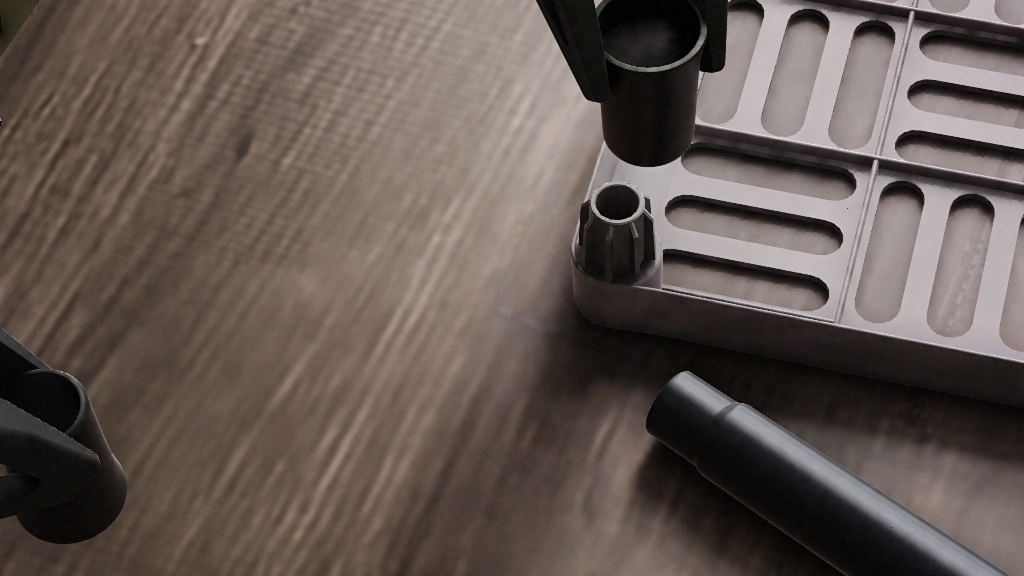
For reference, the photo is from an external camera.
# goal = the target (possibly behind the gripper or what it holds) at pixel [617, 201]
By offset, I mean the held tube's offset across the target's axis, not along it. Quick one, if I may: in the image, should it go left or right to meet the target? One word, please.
left

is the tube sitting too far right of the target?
yes

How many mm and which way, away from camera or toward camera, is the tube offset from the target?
3 mm toward the camera.
